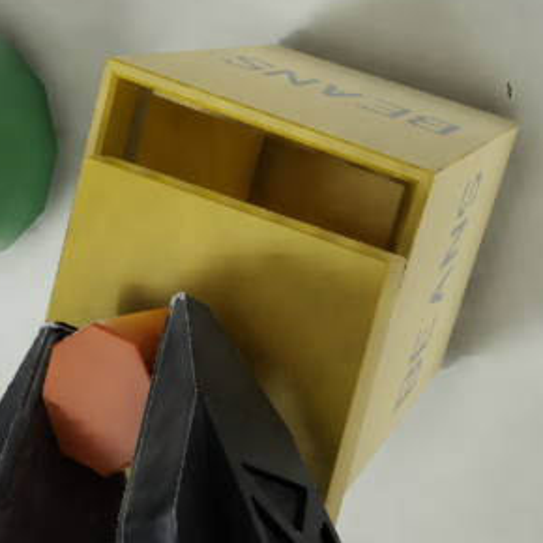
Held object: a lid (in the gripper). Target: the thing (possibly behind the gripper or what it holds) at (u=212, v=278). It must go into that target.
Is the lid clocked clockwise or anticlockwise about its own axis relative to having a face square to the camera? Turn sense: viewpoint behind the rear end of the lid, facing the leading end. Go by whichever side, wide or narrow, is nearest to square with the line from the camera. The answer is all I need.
Clockwise

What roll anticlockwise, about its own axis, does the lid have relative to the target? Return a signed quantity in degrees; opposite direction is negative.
4

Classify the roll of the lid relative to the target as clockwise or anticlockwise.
Anticlockwise

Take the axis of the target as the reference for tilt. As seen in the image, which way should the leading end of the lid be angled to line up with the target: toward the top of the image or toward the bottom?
top

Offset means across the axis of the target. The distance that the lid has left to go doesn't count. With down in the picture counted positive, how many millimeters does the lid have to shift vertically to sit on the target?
-9.0 mm

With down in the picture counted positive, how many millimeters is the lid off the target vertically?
9.0 mm

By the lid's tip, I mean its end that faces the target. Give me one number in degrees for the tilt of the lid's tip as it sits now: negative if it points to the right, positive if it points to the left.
-4°

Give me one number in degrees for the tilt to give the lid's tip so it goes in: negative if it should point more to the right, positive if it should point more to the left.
+4°

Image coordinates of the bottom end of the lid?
(211, 364)

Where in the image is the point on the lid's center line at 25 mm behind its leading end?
(101, 397)

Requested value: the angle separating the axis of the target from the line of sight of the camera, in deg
30 deg

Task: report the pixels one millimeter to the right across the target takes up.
6.2

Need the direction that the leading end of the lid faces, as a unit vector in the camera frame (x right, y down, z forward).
[0.53, 0.08, 0.85]

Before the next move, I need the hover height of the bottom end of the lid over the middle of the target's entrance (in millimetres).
10.0 mm

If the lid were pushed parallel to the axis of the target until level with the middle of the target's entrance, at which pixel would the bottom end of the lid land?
(241, 343)

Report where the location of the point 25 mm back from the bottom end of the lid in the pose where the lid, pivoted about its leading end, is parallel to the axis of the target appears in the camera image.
(114, 433)
